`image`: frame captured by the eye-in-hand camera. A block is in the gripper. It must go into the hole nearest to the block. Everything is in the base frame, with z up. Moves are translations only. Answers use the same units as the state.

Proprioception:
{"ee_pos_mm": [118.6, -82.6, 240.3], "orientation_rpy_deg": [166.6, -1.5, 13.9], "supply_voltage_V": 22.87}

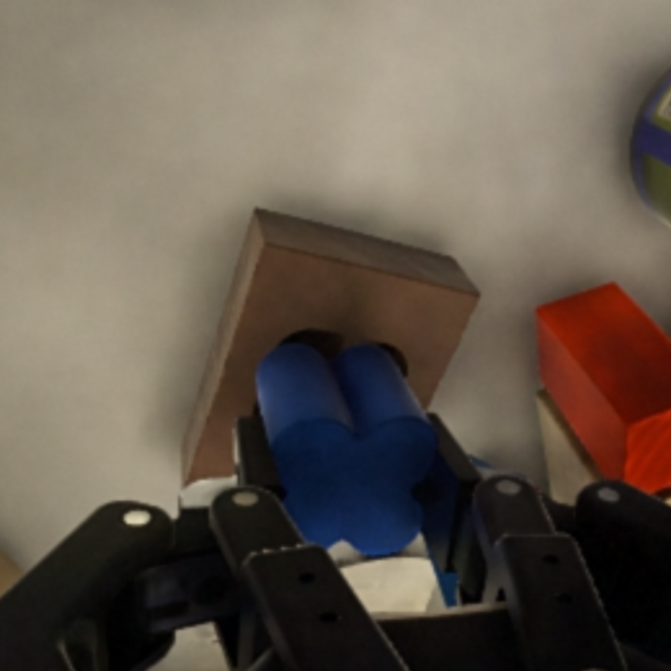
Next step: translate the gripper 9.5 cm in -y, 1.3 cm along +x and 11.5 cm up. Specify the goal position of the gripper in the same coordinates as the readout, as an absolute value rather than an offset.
[131.6, -177.6, 355.3]
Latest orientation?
[166.6, -1.5, 13.9]
